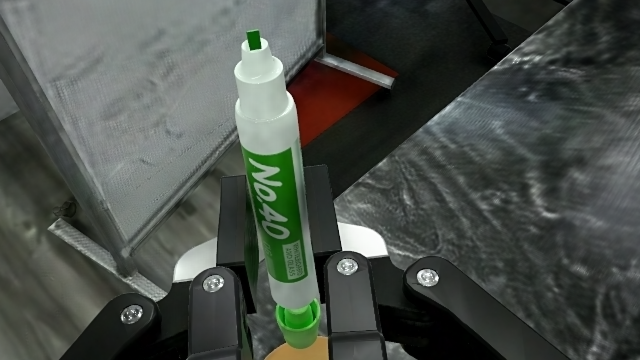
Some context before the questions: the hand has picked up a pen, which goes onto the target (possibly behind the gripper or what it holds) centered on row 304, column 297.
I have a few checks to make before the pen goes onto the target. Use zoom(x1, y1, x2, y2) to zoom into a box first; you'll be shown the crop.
zoom(240, 220, 360, 340)
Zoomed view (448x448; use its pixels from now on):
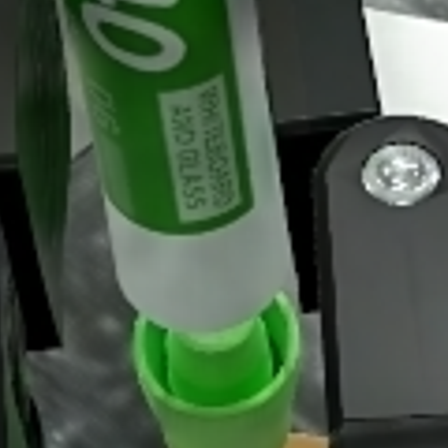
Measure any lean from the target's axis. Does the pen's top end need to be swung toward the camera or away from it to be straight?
The top end needs to be swung toward the camera.
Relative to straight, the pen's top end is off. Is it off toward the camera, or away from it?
away
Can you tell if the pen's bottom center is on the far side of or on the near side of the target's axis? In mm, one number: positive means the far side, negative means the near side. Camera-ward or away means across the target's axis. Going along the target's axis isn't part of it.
-0.6
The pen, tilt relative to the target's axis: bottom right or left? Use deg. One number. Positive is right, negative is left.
1
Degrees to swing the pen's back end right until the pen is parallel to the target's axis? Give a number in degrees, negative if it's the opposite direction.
1
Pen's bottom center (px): (204, 257)
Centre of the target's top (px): (213, 316)
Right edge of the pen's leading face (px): (292, 244)
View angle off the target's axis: 26 degrees
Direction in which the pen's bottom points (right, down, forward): [0.05, 0.68, 0.73]
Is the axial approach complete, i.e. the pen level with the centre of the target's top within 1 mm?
No
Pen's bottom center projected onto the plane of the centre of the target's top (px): (212, 322)
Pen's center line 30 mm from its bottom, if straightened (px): (184, 106)
